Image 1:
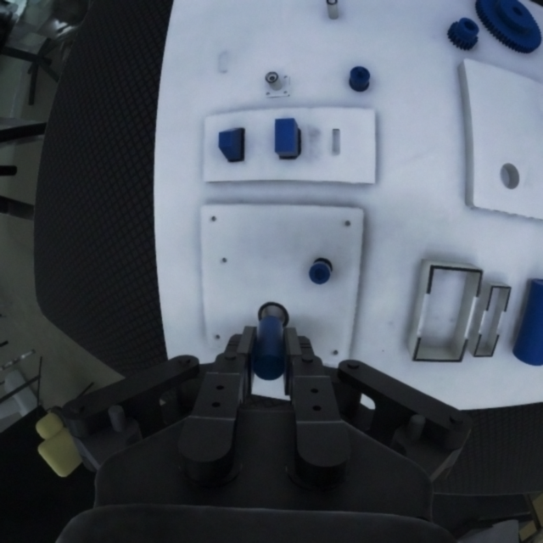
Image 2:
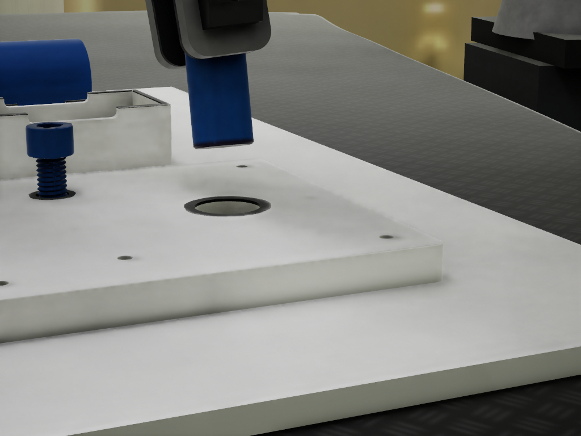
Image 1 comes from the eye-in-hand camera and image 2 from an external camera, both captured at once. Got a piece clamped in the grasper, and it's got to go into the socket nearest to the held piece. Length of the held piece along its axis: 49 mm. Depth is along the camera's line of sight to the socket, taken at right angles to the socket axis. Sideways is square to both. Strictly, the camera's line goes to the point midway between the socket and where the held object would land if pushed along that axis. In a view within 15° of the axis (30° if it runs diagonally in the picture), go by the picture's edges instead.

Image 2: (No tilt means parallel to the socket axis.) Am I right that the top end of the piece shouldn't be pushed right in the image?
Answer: No

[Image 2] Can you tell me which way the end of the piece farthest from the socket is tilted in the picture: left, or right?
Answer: Left

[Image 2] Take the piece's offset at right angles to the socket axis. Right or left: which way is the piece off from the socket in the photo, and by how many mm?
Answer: Left, 0.7 mm

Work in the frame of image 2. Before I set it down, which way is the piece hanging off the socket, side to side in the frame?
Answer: Left

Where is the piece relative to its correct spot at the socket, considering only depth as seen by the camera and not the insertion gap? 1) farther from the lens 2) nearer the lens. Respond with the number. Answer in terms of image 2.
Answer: 1

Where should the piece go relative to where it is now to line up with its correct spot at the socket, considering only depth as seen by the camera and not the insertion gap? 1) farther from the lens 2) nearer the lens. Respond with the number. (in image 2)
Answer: 2

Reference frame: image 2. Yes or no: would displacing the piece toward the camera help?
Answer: Yes

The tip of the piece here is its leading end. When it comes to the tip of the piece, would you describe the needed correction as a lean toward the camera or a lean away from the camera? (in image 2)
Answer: Away

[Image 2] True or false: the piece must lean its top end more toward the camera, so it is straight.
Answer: True

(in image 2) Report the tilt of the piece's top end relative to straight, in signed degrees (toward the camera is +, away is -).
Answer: -13°
